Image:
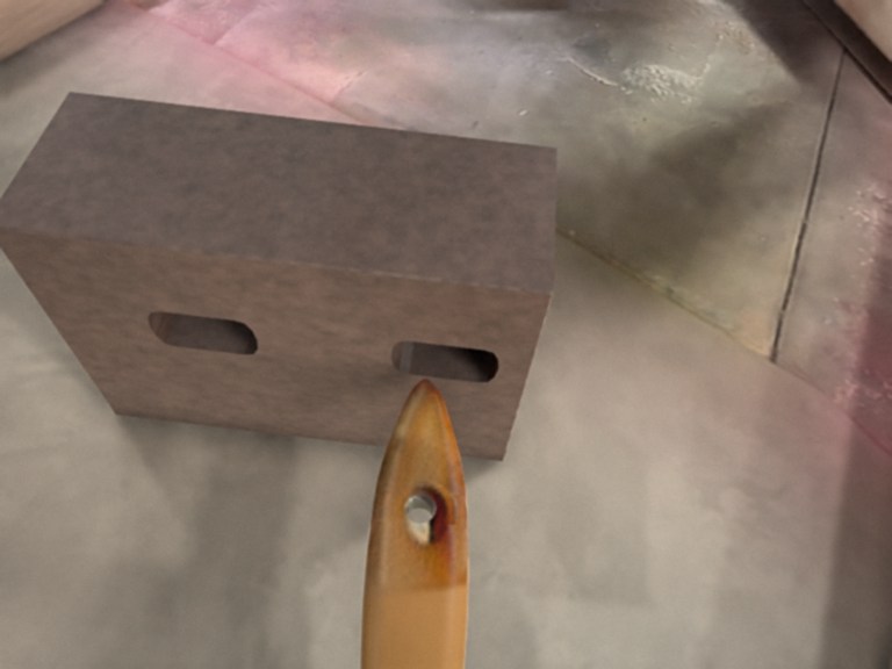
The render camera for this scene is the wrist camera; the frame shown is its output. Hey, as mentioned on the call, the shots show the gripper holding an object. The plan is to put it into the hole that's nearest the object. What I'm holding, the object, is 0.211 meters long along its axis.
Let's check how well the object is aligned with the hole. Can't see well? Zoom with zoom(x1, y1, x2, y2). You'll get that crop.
zoom(150, 199, 620, 669)
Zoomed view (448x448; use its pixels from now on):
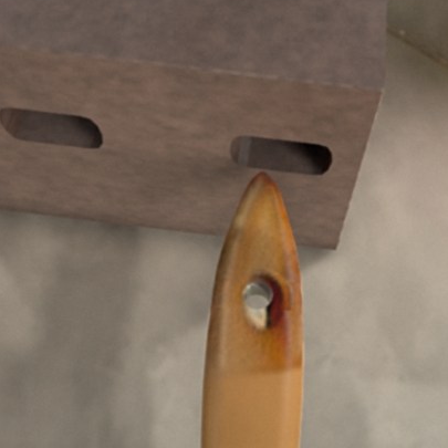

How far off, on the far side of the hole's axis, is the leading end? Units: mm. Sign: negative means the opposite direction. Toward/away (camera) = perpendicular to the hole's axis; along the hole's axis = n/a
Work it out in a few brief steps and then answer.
Leading end at (263, 174), hole at (280, 156)
Gap along the axis ≈ 4.3 mm
Pushed straight in, it lands at (265, 159)
Its miss has a component of 5.3 px away from the camera
Scale that way ≈ 2.16 px/mm
Offset = 5.3 / 2.16 = 2.5 mm
=> 2.5

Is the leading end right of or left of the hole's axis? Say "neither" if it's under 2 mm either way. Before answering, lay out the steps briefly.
Leading end at (263, 174), hole at (280, 156)
Gap along the axis ≈ 4.3 mm
Pushed straight in, it lands at (265, 159)
Its miss has a component of 15.0 px left
Scale that way ≈ 4.07 px/mm
Offset = 15.0 / 4.07 = 3.7 mm
=> left

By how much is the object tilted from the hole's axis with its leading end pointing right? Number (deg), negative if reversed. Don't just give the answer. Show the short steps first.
Leading end at (263, 174)
50 mm back along its center line: (252, 388)
If it were straight, that would be at (233, 386)
The difference has a component of 19.0 px right
At about 4.95 px/mm, that's 19.0 / 4.95 = 3.8 mm
Its back end leans asin(3.8 / 50) = 4° that way, so its leading end points left
=> -4

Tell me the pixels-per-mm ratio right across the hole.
4.1

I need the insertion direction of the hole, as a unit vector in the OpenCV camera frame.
[0.10, -0.82, 0.57]

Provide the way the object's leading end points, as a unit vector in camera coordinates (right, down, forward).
[0.03, -0.83, 0.56]

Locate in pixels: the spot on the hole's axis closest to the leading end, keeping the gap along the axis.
(278, 171)
